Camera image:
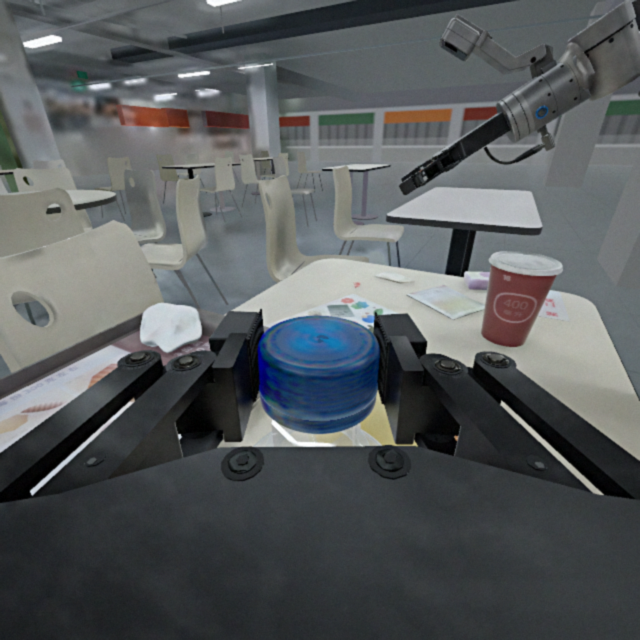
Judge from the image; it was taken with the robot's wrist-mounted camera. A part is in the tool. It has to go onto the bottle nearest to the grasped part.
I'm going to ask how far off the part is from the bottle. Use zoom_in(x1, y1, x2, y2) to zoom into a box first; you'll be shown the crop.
zoom_in(230, 320, 410, 500)
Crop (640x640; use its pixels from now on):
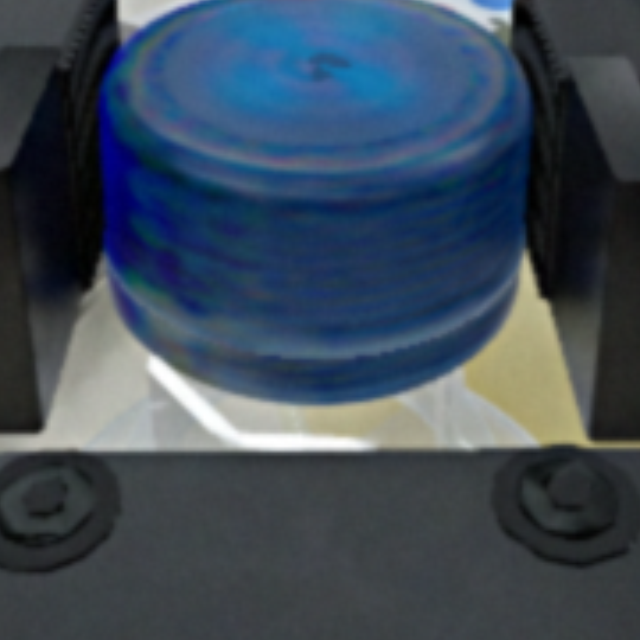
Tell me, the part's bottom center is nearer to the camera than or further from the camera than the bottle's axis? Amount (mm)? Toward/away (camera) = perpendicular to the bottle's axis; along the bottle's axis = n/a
0.5 mm nearer
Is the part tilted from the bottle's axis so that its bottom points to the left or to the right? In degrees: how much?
1.1 degrees left
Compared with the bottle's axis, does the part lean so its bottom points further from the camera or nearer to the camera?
nearer
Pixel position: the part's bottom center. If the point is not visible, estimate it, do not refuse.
x=313, y=260
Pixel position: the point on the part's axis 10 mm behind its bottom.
x=315, y=149
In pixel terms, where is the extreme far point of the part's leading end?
x=311, y=150
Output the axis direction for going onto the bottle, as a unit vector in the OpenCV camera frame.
[0.00, 0.88, 0.47]
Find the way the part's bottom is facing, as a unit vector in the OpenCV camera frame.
[-0.02, 0.91, 0.42]
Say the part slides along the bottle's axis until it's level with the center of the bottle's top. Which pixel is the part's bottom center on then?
x=313, y=333
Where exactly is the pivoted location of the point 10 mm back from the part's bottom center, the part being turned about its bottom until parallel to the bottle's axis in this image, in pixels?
x=312, y=153
